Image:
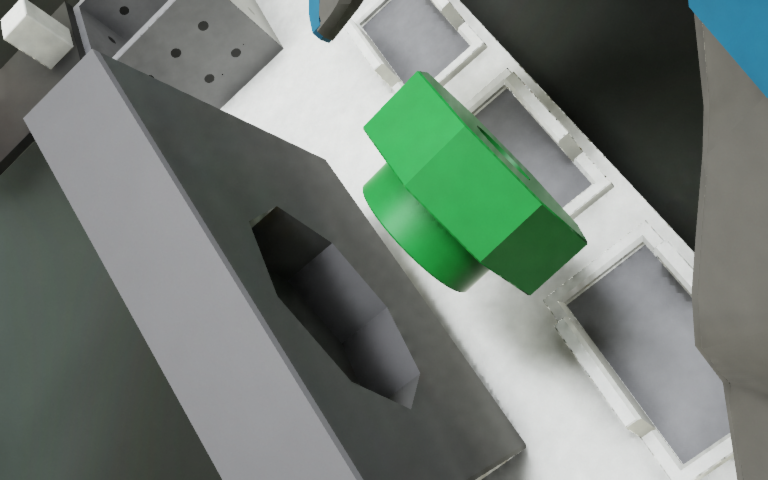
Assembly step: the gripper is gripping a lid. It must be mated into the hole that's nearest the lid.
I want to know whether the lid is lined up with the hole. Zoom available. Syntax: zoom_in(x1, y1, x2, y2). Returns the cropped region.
zoom_in(110, 30, 560, 480)
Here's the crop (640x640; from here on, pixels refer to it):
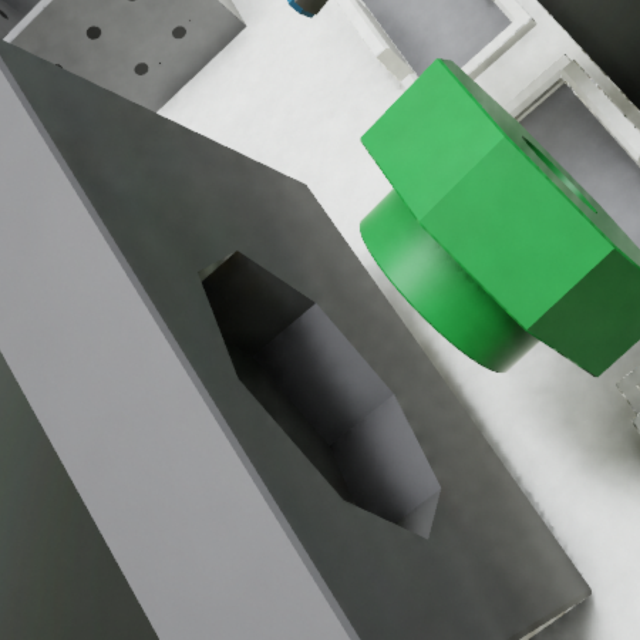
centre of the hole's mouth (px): (327, 387)
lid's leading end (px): (433, 296)
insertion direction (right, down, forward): [-0.75, 0.62, 0.22]
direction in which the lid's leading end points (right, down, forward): [-0.69, 0.68, 0.23]
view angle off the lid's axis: 78°
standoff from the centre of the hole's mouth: 19.8 mm
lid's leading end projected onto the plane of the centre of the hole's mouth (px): (324, 385)
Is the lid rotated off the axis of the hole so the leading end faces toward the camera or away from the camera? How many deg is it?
away, 1°
